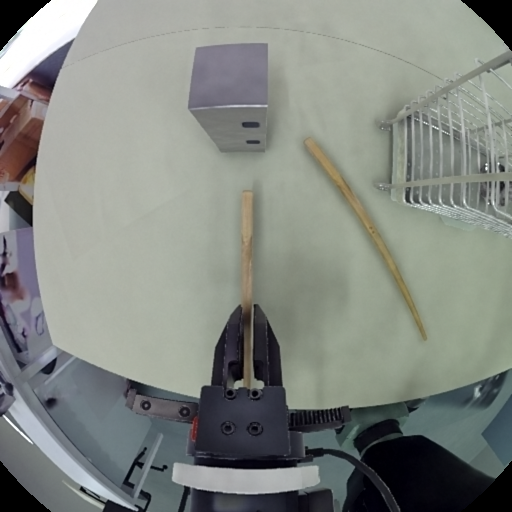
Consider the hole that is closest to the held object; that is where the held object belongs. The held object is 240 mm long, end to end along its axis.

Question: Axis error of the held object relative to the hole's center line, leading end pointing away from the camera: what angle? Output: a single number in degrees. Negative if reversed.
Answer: 1
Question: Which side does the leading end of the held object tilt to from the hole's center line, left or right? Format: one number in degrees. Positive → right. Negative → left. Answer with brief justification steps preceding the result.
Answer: Leading end at (247, 190)
50 mm back along its center line: (246, 264)
If it were straight, that would be at (246, 264)
The difference has a component of 0.4 px right
At about 1.45 px/mm, that's 0.4 / 1.45 = 0.3 mm
Its rear end leans asin(0.3 / 50) = 0° that way
So: 0
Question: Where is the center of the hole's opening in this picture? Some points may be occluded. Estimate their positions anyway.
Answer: (253, 142)
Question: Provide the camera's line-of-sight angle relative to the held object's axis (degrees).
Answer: 84
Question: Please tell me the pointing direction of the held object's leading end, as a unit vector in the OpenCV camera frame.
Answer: [0.01, -0.98, -0.19]
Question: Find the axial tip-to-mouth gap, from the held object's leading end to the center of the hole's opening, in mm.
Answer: 33.4
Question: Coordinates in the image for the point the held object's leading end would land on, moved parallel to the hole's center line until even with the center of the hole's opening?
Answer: (248, 142)
